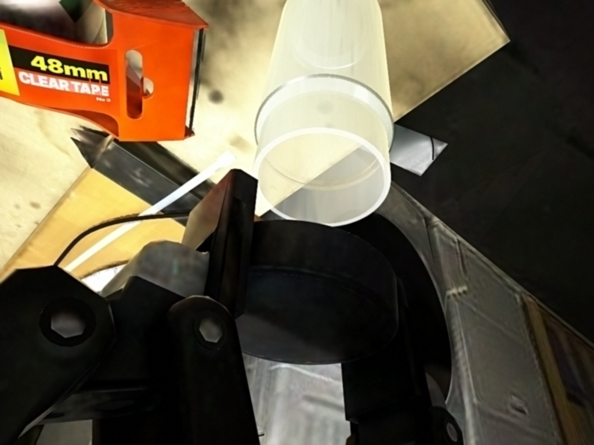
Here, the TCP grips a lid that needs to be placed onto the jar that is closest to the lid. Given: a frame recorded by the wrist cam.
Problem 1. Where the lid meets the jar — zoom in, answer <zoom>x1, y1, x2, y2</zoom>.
<zoom>180, 100, 470, 390</zoom>
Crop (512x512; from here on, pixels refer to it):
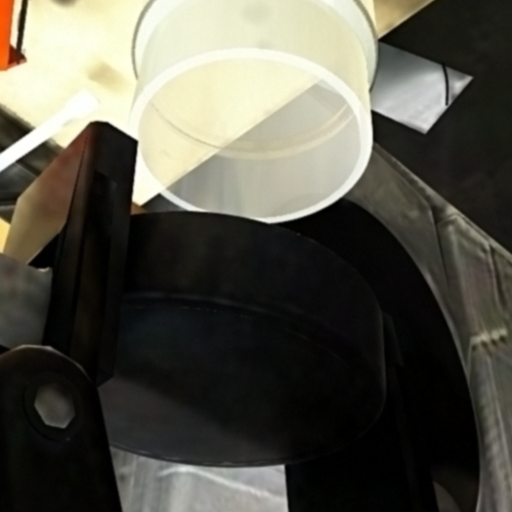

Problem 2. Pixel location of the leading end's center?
(204, 322)

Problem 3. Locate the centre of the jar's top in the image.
(248, 147)

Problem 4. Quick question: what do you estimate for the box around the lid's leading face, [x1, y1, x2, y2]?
[33, 209, 382, 401]

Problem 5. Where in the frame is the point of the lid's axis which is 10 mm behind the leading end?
(197, 384)

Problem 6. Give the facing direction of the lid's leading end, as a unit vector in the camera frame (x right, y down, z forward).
[0.10, -0.76, 0.64]

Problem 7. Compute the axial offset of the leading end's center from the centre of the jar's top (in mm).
30.9 mm

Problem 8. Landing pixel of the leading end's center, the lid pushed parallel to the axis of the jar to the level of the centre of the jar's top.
(219, 169)

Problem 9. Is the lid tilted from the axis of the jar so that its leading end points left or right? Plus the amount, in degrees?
Right, 1°

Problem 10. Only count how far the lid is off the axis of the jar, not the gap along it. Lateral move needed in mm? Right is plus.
4.5 mm

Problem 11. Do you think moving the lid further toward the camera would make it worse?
No

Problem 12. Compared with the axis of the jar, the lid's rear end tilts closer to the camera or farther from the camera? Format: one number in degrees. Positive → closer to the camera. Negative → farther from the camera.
0
